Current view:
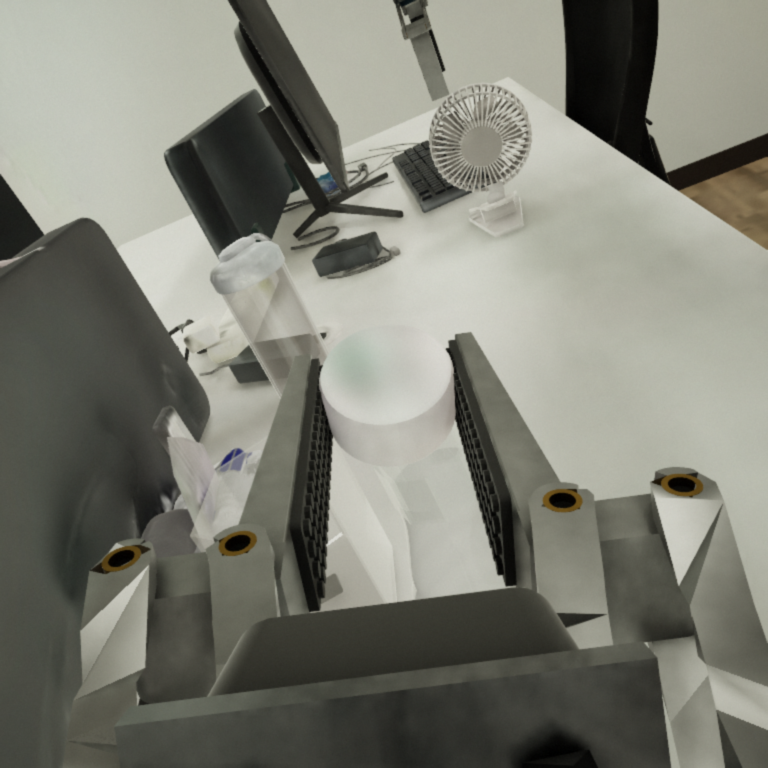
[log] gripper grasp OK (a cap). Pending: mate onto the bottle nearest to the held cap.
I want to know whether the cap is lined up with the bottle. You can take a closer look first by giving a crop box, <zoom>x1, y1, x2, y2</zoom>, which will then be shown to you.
<zoom>270, 340, 490, 560</zoom>
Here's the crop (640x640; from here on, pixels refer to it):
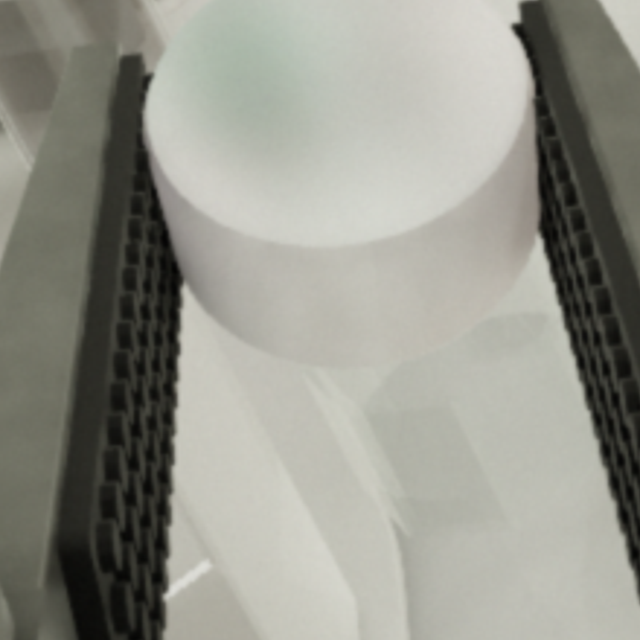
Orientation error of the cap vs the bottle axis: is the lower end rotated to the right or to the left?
left
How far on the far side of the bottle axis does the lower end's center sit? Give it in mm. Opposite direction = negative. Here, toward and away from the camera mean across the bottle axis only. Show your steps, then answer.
Lower end at (356,224), bottle at (436,316)
Gap along the axis ≈ 12.0 mm
Pushed straight on, it lands at (404,324)
Its miss has a component of 6.4 px further from the camera
Scale that way ≈ 5.83 px/mm
Offset = 6.4 / 5.83 = 1.1 mm
Answer: 1.1
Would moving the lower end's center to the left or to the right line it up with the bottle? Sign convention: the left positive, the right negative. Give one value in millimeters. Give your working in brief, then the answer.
Lower end at (356,224), bottle at (436,316)
Gap along the axis ≈ 12.0 mm
Pushed straight on, it lands at (404,324)
Its miss has a component of 32.3 px to the left
Scale that way ≈ 10.72 px/mm
Offset = 32.3 / 10.72 = 3.0 mm
Answer: -3.0
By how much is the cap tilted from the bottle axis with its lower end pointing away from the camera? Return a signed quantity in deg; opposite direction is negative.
24
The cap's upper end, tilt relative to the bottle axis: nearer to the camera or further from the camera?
nearer
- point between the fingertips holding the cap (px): (344,127)
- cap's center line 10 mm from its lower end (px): (345,154)
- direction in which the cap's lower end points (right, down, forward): [0.10, 0.64, 0.76]
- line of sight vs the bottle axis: 57 deg
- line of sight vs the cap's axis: 38 deg
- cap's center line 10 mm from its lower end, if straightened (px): (314,135)
